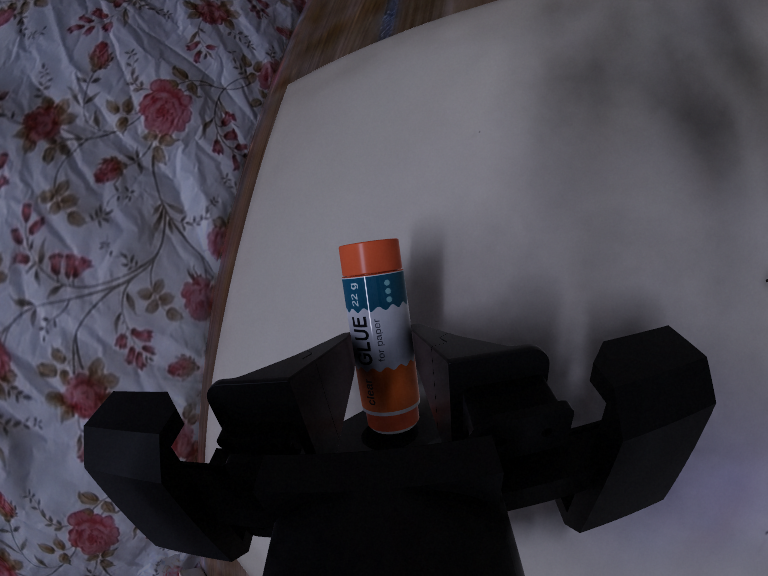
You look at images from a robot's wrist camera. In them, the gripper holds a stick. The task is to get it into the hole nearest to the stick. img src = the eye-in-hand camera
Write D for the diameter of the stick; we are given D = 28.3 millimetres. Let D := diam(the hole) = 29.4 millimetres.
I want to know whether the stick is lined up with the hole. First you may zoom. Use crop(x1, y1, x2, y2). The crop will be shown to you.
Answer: crop(270, 230, 580, 540)
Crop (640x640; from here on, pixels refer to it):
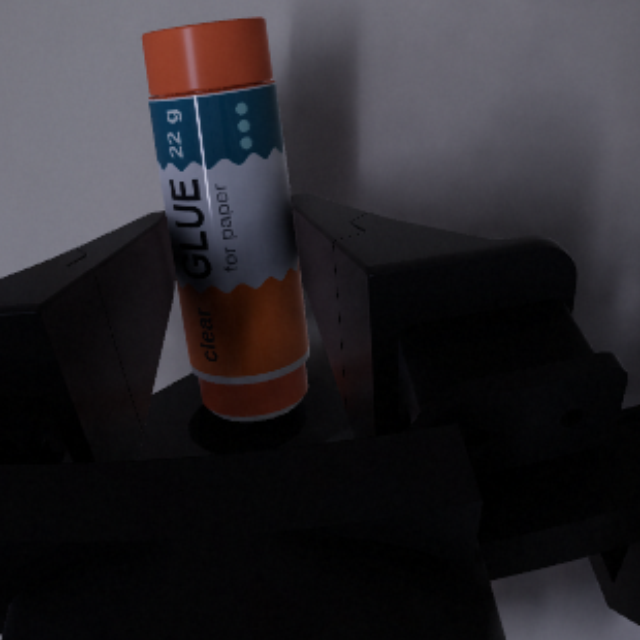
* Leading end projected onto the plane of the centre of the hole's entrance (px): [259, 419]
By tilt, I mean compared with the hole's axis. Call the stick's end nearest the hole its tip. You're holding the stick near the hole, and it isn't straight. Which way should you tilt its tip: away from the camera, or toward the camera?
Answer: away
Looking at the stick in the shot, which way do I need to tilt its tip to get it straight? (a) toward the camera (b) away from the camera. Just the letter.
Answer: b
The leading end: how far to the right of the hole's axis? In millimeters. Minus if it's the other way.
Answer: 3
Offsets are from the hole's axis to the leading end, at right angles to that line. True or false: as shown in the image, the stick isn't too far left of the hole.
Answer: True
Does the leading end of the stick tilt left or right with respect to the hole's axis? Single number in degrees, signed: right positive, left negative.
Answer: -1
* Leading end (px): [256, 399]
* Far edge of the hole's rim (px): [242, 389]
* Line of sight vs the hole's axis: 56°
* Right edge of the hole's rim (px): [306, 409]
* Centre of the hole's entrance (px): [247, 419]
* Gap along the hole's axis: 6 mm
